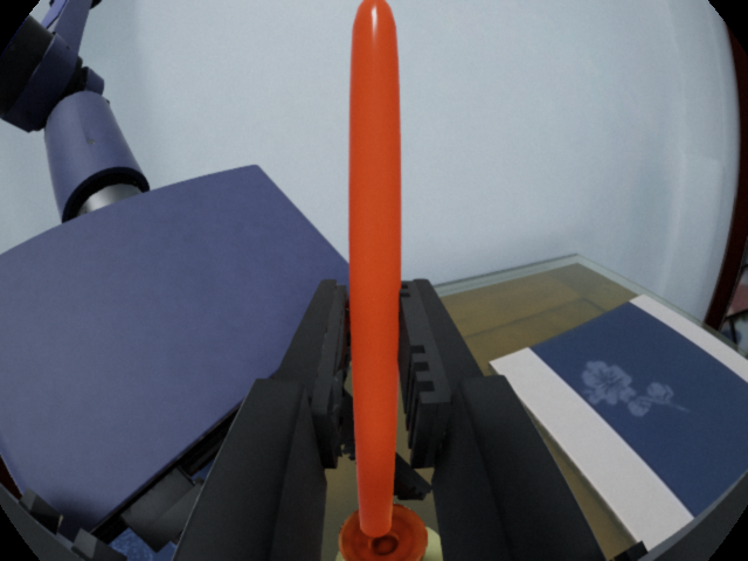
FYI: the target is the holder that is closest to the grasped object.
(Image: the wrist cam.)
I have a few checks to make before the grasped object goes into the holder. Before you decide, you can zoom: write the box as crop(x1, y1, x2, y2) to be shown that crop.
crop(270, 381, 450, 561)
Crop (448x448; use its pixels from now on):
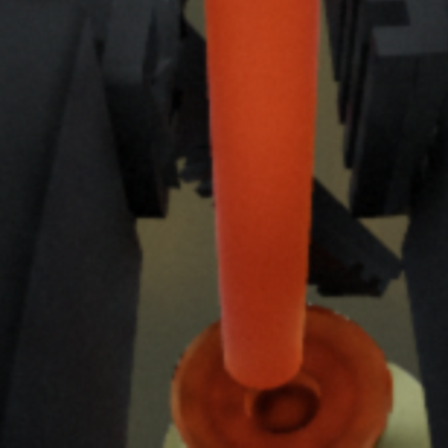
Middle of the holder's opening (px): (279, 392)
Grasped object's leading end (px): (262, 361)
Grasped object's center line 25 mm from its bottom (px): (262, 273)
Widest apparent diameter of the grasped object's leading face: 77 px
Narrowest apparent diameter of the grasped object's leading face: 59 px
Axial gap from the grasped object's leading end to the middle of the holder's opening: 6.4 mm
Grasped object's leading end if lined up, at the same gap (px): (276, 382)
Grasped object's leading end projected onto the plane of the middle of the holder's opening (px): (267, 372)
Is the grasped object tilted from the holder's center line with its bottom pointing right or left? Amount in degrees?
Left, 9 degrees
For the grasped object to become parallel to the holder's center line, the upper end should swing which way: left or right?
Left
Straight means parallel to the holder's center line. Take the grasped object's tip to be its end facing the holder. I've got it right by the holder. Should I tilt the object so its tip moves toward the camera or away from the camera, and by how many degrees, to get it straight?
Tip away from the camera, 9°
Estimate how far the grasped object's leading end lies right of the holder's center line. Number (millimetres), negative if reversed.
-0.8
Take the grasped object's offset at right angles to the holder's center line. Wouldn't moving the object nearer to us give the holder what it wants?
Yes
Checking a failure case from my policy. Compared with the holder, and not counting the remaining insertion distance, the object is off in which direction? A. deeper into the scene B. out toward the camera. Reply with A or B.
A
